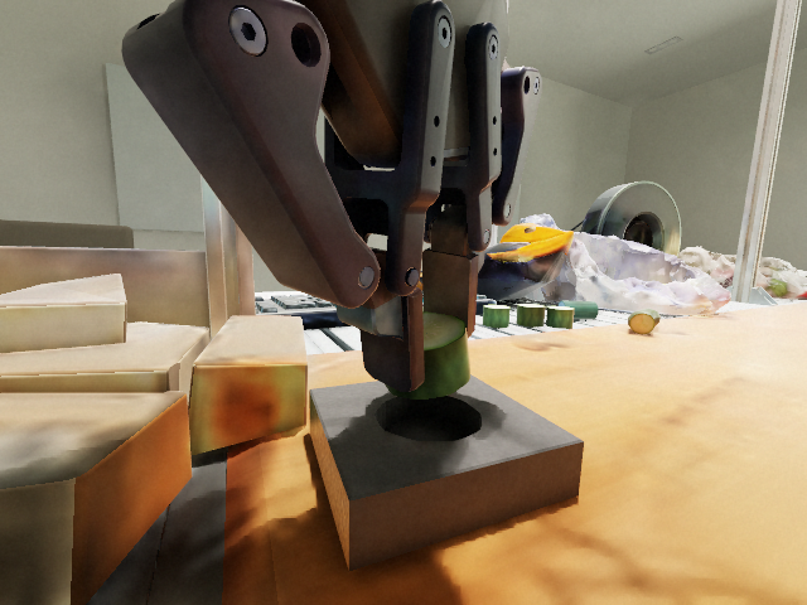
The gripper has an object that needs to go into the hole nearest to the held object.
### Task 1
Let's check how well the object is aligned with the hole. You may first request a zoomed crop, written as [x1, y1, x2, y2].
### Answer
[320, 310, 520, 510]
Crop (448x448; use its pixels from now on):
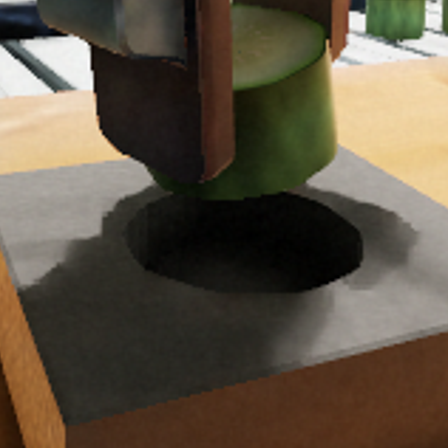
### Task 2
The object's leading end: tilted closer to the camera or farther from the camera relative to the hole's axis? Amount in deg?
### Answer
Farther, 13°
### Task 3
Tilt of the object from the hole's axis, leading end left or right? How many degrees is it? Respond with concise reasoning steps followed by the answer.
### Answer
Leading end at (240, 140)
10 mm back along its center line: (233, 93)
If it were straight, that would be at (242, 88)
The difference has a component of 9.0 px left
At about 5.56 px/mm, that's 9.0 / 5.56 = 1.6 mm
Its top leans asin(1.6 / 10) = 9° that way, so its leading end points right
So: Right, 9°
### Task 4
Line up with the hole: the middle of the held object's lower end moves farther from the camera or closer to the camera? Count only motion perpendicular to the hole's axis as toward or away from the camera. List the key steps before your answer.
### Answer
Leading end at (240, 140), hole at (243, 232)
Gap along the axis ≈ 11.8 mm
Pushed straight in, it lands at (238, 201)
Its miss has a component of 30.6 px farther from the camera
Scale that way ≈ 2.44 px/mm
Offset = 30.6 / 2.44 = 12.5 mm
So: Closer
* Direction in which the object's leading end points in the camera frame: [0.16, 0.92, 0.35]
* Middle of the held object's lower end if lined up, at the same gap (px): (246, 166)
